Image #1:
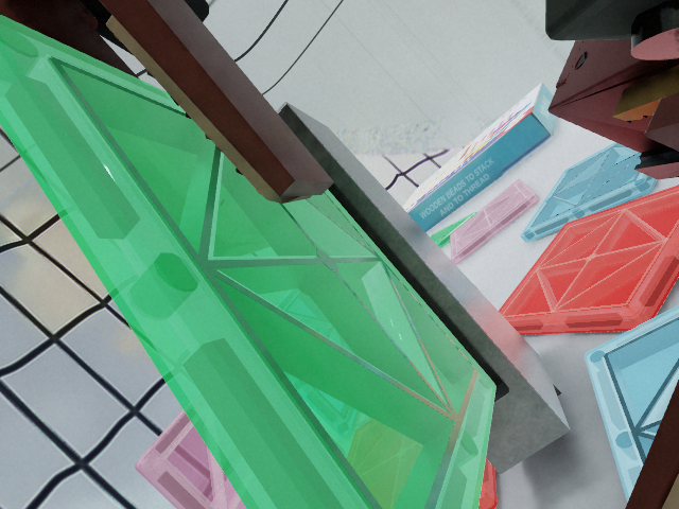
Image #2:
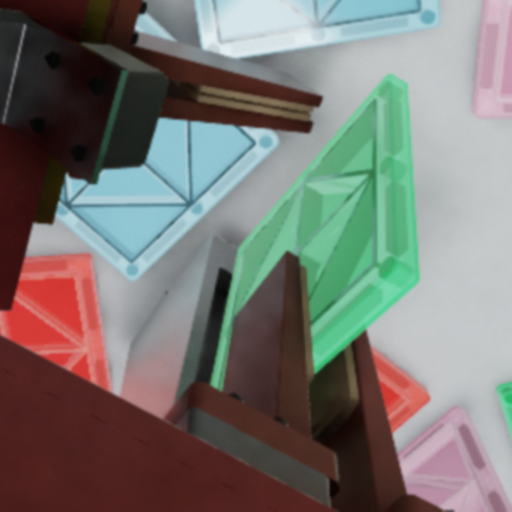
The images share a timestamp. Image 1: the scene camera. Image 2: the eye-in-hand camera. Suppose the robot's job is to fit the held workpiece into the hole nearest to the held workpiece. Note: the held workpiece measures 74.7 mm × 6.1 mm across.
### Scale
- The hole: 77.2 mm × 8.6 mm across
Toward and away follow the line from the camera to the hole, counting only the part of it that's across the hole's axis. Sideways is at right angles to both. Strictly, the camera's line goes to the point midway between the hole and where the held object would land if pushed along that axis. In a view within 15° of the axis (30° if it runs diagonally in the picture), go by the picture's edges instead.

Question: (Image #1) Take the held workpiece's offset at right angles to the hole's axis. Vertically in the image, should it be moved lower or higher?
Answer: Lower
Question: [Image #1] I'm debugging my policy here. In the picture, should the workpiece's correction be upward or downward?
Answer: Downward
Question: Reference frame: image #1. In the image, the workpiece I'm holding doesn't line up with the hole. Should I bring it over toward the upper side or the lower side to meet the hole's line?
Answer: lower
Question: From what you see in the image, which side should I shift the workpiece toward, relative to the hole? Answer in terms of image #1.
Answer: The right
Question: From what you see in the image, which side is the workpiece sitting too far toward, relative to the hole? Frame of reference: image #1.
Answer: The left
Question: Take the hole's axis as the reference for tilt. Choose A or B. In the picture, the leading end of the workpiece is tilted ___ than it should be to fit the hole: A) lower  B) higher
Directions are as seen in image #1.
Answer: A
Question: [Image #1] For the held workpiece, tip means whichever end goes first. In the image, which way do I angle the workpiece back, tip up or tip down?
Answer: Tip up
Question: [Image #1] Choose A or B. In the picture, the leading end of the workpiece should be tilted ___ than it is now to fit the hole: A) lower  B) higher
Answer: B
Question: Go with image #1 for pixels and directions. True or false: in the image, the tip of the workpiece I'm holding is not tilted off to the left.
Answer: True
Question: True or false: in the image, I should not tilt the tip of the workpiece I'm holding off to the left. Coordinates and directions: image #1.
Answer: False
